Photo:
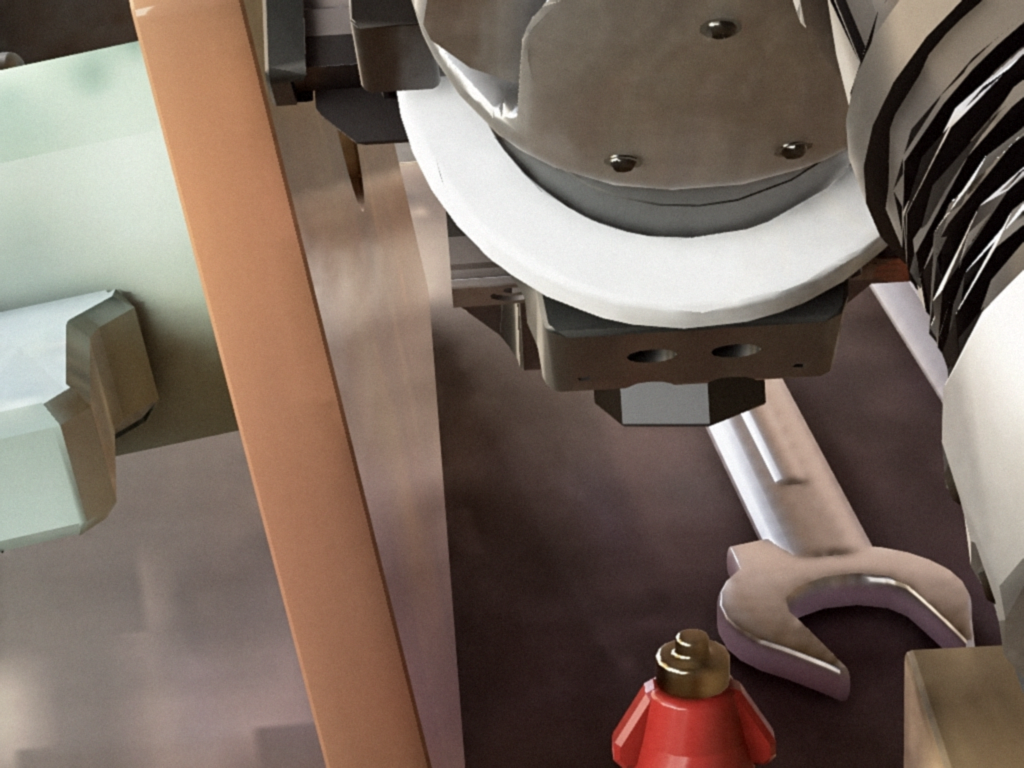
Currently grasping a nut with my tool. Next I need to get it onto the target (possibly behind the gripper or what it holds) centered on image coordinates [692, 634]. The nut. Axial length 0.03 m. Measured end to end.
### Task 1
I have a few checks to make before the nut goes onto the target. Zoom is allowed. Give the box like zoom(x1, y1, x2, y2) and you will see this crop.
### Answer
zoom(430, 240, 890, 700)
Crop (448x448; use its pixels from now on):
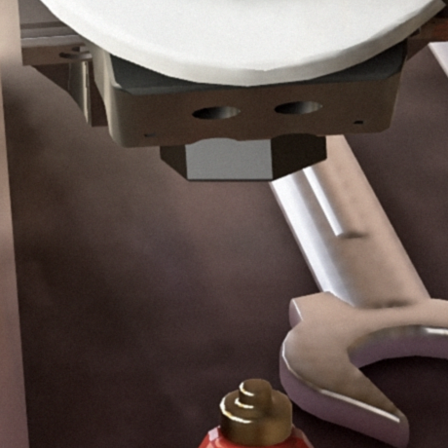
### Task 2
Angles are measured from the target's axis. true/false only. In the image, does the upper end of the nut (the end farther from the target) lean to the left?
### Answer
true
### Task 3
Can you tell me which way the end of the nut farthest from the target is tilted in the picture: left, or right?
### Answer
Left
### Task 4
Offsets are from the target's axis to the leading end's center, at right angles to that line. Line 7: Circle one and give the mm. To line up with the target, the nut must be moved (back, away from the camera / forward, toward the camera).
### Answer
Forward, toward the camera, 2 mm
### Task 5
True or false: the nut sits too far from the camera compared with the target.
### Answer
True
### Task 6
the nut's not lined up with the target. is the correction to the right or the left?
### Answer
to the right
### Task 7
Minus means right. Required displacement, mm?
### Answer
-1 mm
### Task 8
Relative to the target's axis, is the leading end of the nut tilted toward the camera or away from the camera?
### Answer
toward
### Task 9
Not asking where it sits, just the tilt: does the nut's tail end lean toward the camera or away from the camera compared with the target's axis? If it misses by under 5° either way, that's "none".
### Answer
away
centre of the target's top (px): [255, 384]
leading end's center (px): [243, 160]
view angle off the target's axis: 63°
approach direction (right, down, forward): [0.03, 0.92, 0.40]
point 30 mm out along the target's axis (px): [252, 202]
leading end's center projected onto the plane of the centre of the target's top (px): [246, 377]
